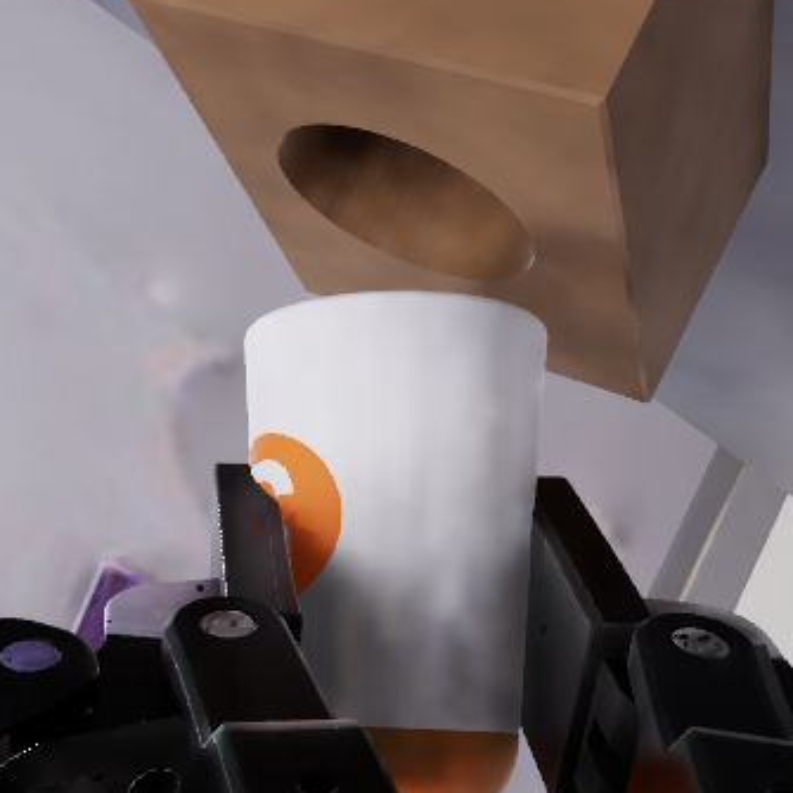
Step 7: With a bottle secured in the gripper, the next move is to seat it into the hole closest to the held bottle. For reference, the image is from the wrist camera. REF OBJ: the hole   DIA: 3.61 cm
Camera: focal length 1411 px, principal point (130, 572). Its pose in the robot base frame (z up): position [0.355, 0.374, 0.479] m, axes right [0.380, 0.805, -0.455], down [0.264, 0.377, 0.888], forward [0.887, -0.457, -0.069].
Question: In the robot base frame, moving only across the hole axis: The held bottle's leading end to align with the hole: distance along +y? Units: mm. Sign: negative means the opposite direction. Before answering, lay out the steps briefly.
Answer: Move right ≈ -6.1 mm, along [0.39, 0.92, 0.00]
Move farther from the camera ≈ 14.8 mm, along [0.92, -0.39, 0.00]
y: -6.1 × 0.92 + 14.8 × -0.39 = -11.4 mm
Answer: -11.4
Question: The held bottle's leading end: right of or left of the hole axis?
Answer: right
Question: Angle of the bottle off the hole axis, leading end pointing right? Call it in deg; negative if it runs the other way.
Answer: -25
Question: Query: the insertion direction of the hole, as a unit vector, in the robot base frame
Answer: [0.00, 0.00, -1.00]
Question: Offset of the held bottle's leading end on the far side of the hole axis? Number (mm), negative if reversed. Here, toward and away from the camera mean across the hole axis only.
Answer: -14.8
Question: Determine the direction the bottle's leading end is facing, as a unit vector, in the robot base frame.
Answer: [-0.15, -0.40, -0.91]
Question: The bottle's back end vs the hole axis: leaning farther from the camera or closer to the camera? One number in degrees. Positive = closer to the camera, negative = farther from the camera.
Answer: 1
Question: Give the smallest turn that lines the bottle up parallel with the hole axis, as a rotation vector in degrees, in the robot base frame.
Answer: [23, -9, 0]
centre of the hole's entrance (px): (402, 206)
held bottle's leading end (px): (393, 334)
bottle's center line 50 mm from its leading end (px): (386, 764)
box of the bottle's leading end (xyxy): [245, 288, 547, 372]
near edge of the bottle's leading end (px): (418, 288)
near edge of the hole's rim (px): (427, 152)
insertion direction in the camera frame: [0.45, -0.89, 0.07]
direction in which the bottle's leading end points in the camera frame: [0.04, -0.99, 0.12]
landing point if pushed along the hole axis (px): (469, 184)
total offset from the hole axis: 16.0 mm
